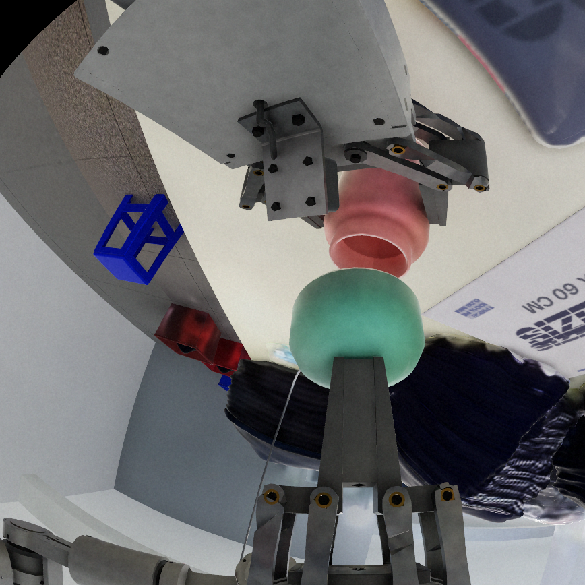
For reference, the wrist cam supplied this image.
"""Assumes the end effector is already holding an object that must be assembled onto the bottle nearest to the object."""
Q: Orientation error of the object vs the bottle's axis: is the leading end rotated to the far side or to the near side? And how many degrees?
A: 19 deg to the far side
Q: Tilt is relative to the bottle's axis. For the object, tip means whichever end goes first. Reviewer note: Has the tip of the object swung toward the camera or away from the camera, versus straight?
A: The tip has swung 19° away from the camera.
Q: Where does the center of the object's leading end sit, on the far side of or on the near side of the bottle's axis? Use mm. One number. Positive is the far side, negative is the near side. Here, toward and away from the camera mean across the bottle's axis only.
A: -8.9
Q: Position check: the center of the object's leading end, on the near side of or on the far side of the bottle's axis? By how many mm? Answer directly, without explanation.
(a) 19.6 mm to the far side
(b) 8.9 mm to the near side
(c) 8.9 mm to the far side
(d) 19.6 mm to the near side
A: b
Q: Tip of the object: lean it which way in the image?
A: Right
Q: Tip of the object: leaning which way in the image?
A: Left
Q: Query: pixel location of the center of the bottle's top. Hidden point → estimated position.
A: (369, 260)
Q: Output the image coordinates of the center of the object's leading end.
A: (356, 314)
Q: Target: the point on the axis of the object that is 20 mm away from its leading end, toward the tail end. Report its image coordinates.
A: (356, 341)
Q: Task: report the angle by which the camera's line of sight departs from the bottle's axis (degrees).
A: 53
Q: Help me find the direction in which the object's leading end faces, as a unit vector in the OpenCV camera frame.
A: [0.02, -0.78, 0.63]
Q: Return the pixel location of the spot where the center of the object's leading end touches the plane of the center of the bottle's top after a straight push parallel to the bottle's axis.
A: (370, 252)
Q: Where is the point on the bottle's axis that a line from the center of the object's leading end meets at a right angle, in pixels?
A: (355, 320)
